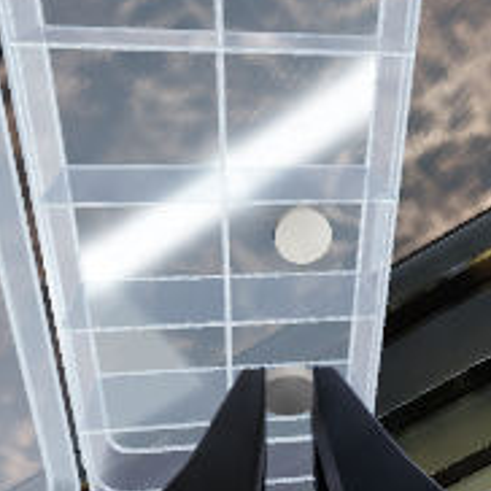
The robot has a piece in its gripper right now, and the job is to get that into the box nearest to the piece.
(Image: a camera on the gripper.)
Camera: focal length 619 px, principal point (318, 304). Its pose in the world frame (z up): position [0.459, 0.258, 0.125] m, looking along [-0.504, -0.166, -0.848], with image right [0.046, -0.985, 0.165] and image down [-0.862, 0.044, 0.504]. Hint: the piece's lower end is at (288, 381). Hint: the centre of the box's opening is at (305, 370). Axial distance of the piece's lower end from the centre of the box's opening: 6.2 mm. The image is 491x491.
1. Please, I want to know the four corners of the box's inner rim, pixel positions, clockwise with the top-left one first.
(231, 325), (380, 318), (370, 410), (233, 420)
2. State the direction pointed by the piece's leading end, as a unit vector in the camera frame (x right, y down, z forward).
[-0.08, -0.67, 0.73]
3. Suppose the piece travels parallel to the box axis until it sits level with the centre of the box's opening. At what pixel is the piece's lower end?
(284, 363)
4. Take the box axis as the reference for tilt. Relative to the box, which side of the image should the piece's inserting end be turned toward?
Left
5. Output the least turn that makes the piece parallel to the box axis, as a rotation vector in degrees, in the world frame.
[4, 12, 0]
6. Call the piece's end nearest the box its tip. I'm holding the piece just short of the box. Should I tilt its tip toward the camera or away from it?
Away from the camera.
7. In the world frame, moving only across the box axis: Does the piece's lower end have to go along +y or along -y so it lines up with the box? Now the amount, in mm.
-y, 4.4 mm
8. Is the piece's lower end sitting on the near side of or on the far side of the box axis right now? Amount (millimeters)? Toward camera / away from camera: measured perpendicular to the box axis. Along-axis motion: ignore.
Near side, 3.1 mm
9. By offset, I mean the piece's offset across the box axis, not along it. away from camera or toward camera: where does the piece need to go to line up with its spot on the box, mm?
away from camera, 3.1 mm
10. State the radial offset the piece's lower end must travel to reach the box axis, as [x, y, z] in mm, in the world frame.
[-2.3, -4.4, 0.0]
